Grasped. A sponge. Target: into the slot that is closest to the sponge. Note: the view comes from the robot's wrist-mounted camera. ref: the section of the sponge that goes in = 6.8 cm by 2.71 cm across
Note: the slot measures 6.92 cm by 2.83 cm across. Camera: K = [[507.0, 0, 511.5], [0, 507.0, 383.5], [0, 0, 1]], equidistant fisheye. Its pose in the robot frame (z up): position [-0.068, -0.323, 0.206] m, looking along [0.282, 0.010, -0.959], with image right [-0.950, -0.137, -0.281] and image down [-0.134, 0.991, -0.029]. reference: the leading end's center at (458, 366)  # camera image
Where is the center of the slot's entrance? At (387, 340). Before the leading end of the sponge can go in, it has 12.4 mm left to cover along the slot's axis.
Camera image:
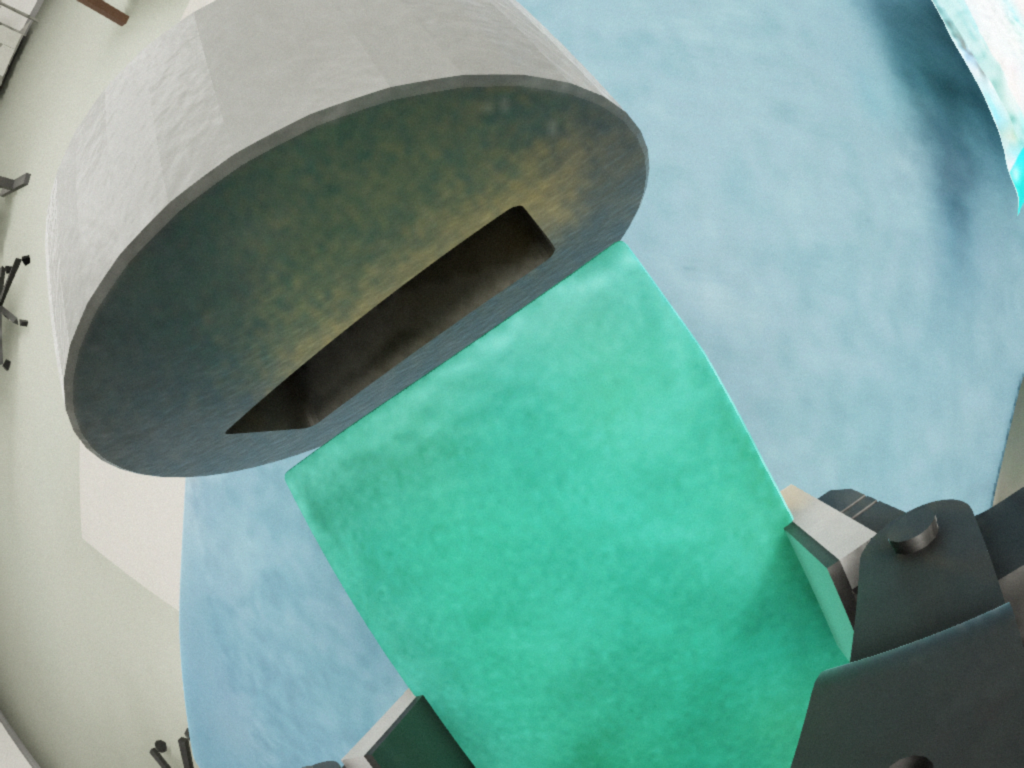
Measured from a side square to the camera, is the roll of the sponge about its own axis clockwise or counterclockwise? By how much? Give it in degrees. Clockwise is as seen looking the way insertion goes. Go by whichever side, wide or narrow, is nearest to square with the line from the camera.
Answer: counterclockwise, 16°
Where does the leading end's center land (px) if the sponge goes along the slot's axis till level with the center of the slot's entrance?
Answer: (425, 307)
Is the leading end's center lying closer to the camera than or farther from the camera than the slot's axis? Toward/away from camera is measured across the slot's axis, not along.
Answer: closer
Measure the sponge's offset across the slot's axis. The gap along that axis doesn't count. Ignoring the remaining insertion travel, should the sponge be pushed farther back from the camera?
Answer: Yes.
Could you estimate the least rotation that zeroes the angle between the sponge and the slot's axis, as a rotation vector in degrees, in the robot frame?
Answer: [1, 1, 0]
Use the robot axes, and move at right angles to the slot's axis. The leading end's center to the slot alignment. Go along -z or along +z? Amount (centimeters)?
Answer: -z, 0.2 cm
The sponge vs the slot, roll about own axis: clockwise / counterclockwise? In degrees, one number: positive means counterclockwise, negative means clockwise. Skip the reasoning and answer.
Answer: -1
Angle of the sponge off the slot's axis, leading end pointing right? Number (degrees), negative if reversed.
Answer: -1
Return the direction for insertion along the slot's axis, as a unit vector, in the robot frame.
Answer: [0.63, -0.77, 0.00]
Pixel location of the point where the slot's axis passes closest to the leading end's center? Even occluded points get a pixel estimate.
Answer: (417, 398)
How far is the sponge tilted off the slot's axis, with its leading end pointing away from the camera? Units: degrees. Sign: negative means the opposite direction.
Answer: -1
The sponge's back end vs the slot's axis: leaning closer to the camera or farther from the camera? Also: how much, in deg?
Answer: farther, 1°
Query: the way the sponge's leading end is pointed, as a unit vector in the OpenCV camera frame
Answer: [-0.51, -0.85, 0.16]
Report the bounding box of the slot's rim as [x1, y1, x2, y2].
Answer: [222, 201, 559, 434]
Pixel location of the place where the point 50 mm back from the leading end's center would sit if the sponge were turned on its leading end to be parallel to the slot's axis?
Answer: (606, 622)
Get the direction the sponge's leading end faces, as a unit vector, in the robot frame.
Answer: [0.64, -0.77, 0.02]
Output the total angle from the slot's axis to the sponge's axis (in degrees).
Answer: 1°
